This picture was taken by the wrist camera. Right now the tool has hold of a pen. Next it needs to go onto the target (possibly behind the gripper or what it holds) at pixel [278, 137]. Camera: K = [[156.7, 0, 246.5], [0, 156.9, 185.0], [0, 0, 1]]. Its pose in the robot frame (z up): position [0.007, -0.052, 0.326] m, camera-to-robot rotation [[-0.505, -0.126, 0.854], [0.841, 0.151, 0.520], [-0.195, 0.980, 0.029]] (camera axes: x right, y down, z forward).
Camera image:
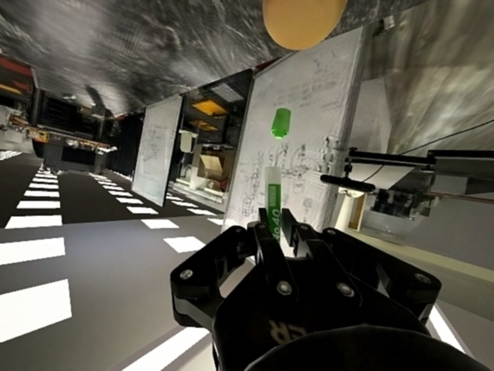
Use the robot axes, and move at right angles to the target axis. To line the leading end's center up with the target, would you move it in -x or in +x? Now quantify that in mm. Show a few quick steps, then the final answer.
Move right ≈ -0.8 mm, along [-0.63, 0.77, 0.00]
Move away from the camera ≈ -2.4 mm, along [0.77, 0.63, 0.00]
x: -0.8 × -0.63 + -2.4 × 0.77 = -1.3 mm
Answer: 1.3 mm -x
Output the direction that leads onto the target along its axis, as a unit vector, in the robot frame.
[0.00, 0.00, -1.00]
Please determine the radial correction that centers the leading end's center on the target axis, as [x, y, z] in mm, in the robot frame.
[-1.4, -2.2, 0.0]
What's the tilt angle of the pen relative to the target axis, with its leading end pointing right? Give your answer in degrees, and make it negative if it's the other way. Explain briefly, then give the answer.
Leading end at x=273, y=167
50 mm back along its center line: x=272, y=214
If it were straight, that would be at x=264, y=212
The difference has a component of 8.5 px right
At about 0.94 px/mm, that's 8.5 / 0.94 = 9.0 mm
Its tail end leans asin(9.0 / 50) = 10° that way, so its leading end points left
Answer: -10
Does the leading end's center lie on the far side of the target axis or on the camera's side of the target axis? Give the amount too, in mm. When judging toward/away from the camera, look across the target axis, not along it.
Hard to tell from this view: probably between 10.0 mm to the camera's side and 5.0 mm to the far side. I'd look again from closer, or from another side.
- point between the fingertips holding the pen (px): x=272, y=216
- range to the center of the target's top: 17.8 cm
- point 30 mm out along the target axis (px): x=272, y=165
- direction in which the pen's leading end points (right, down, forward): [0.02, -1.00, 0.06]
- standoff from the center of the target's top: 31.9 mm
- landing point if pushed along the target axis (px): x=279, y=138
